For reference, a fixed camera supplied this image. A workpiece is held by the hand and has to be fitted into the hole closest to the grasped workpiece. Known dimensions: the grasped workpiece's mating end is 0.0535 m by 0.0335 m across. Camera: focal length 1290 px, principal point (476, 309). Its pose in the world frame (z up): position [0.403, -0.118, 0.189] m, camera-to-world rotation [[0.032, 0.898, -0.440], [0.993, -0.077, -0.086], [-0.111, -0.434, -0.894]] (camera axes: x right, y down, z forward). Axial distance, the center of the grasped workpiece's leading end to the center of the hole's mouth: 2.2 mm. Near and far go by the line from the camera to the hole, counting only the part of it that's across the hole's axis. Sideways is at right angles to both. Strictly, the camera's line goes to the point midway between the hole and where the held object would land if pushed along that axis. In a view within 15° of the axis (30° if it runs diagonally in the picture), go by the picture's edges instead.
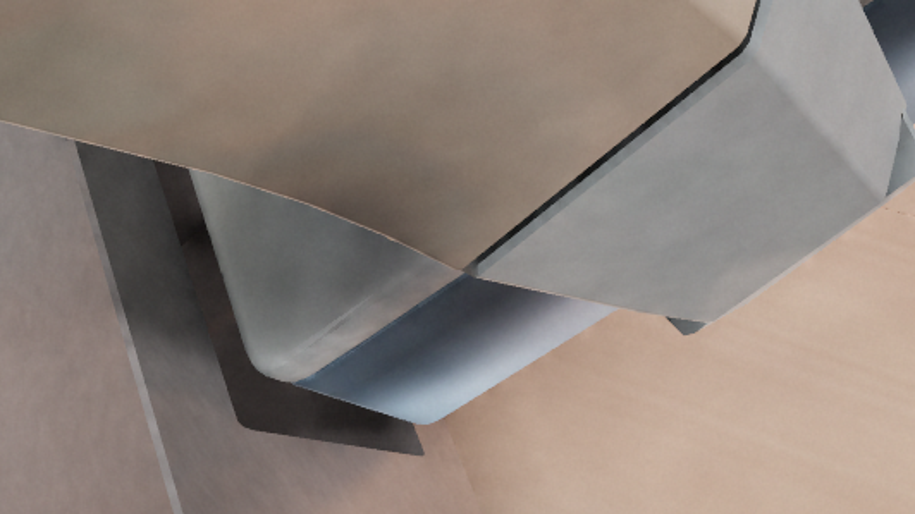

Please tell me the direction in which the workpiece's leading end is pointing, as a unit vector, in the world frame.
[0.29, -0.85, -0.43]

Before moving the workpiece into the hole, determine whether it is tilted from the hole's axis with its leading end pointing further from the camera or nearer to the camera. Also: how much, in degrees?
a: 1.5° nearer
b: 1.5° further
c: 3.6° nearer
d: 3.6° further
c

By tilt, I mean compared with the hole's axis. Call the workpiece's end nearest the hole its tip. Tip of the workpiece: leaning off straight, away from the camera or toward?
Toward

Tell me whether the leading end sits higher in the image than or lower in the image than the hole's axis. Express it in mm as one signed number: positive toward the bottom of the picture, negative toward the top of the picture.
-2

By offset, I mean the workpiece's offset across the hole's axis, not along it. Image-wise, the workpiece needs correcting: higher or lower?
Lower

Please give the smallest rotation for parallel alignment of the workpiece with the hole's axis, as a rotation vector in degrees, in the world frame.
[5, 1, 0]

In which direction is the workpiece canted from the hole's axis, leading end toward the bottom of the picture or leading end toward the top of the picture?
Up

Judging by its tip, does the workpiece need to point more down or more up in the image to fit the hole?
down

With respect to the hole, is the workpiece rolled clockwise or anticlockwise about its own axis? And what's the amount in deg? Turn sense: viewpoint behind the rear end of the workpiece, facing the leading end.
1.2° clockwise
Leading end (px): (279, 237)
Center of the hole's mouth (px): (275, 261)
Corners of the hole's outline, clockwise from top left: (121, 62), (301, 139), (426, 457), (240, 428)
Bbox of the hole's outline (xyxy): [121, 62, 426, 457]
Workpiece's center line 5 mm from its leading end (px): (308, 216)
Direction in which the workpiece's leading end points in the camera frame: [-0.79, 0.51, 0.33]
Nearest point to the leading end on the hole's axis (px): (287, 252)
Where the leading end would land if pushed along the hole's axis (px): (267, 246)
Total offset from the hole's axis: 2 mm
